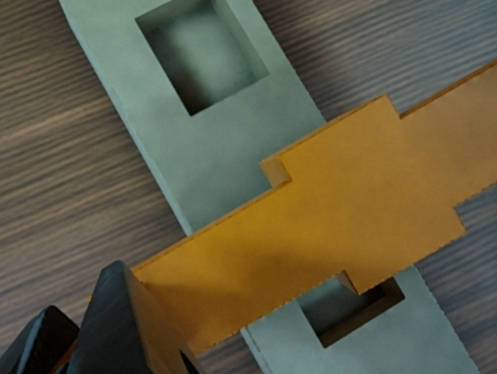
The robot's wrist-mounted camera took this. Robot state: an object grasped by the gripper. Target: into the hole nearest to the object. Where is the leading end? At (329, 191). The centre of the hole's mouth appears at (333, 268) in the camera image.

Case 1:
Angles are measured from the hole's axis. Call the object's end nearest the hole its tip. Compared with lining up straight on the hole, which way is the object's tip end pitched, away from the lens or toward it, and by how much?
Away from the lens, 5.3°

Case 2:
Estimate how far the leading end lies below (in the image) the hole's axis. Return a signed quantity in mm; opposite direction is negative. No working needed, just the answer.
-17.8

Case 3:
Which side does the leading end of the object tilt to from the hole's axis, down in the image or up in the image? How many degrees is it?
up, 8.0°

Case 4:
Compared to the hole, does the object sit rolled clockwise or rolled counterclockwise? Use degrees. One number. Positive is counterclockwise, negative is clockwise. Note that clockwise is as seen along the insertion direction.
0.6

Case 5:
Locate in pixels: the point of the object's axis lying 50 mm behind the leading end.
(420, 197)

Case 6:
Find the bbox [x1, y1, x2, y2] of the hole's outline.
[260, 191, 406, 349]

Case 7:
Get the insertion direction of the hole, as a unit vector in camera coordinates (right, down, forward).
[-0.06, 0.17, 0.98]

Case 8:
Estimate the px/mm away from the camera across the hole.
4.1

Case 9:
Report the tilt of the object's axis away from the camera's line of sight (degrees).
13.8°

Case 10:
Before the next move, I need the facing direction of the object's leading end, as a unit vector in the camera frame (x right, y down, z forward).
[0.01, 0.01, 1.00]

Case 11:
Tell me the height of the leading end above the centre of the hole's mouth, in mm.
5.1 mm

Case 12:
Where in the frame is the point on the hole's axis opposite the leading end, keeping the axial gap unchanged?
(340, 268)

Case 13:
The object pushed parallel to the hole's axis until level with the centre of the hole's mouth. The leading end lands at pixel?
(322, 193)
